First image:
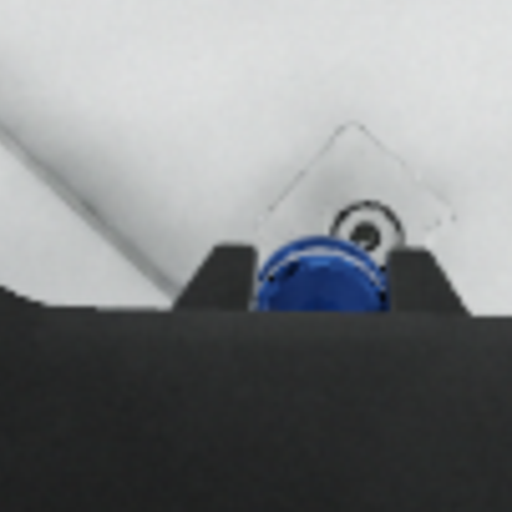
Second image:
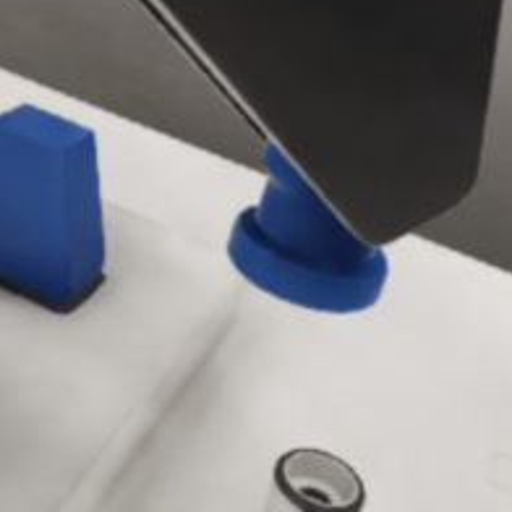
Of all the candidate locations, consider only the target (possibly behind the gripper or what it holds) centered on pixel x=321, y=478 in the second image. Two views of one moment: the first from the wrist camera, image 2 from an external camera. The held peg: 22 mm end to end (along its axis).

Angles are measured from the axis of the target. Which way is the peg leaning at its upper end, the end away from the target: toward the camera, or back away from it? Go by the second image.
Back away from it

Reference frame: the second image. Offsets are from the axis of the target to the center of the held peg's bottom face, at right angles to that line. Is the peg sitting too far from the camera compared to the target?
Yes

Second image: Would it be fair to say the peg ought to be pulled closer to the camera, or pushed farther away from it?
pulled

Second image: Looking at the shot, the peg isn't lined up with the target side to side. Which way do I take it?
Right

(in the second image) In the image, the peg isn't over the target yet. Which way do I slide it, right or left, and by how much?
Right, 7 mm

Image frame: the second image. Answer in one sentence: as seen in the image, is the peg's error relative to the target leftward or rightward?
Its error is leftward.
